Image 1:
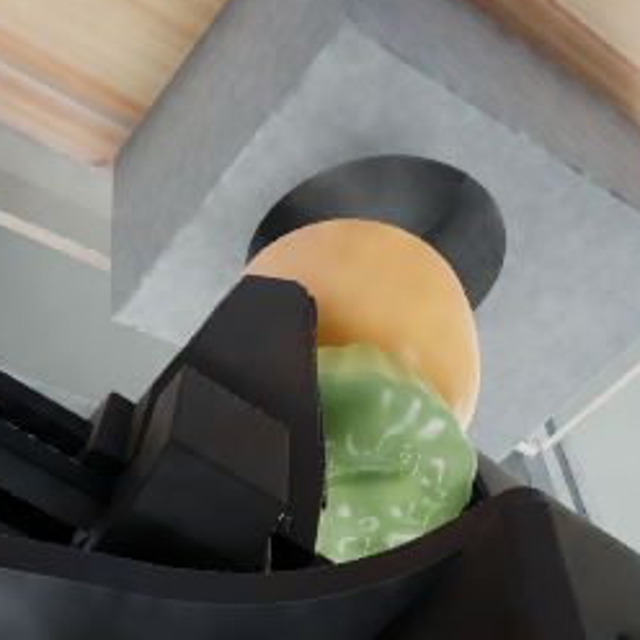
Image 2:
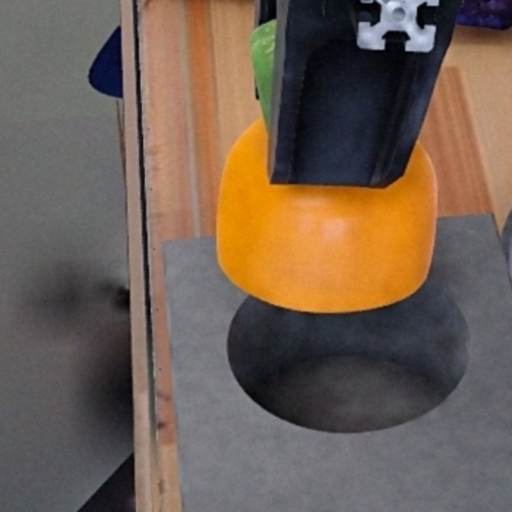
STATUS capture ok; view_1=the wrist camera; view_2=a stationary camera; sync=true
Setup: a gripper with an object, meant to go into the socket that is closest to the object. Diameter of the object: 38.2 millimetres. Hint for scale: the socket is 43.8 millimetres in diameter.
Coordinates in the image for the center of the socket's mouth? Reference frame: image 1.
(378, 265)

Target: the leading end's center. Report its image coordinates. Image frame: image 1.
(348, 327)

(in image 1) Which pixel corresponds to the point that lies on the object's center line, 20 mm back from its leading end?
(349, 397)

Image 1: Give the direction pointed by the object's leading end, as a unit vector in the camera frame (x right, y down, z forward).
[-0.03, -0.48, 0.88]

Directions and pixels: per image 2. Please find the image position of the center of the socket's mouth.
(349, 341)

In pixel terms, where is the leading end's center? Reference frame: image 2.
(322, 263)

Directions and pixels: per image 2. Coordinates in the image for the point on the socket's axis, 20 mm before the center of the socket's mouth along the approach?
(349, 261)

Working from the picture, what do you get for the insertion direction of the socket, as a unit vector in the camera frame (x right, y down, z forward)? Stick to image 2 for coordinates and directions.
[-0.01, 0.75, 0.66]

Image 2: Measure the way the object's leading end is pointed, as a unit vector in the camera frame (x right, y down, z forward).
[-0.09, 0.90, 0.43]

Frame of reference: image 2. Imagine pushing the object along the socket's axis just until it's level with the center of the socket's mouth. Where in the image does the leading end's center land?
(323, 320)

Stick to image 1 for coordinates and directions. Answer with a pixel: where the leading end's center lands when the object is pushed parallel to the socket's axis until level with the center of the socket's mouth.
(335, 267)

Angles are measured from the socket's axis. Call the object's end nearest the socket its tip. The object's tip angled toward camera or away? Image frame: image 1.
away

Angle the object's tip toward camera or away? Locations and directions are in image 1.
toward

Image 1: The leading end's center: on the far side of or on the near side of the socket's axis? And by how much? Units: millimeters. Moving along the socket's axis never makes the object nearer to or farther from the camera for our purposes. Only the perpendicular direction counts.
1.7 mm to the near side

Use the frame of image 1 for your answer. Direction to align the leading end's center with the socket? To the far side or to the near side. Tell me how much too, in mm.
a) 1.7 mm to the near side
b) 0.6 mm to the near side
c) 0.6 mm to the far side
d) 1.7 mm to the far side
d

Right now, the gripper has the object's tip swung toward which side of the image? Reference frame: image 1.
Right

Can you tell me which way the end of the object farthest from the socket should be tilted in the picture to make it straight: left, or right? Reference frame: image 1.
Right

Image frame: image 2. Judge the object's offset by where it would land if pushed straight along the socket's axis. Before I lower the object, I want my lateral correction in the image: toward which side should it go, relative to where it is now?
The right.

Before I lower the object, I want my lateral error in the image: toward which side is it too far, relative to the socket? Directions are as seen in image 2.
The left.

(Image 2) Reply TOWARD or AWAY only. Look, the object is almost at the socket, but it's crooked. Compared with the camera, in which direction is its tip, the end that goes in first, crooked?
TOWARD

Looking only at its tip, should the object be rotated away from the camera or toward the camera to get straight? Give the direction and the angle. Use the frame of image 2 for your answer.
Away from the camera, 16°

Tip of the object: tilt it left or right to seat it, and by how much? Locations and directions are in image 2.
Right by 5°

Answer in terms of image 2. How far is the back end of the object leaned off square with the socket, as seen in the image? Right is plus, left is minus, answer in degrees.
5°
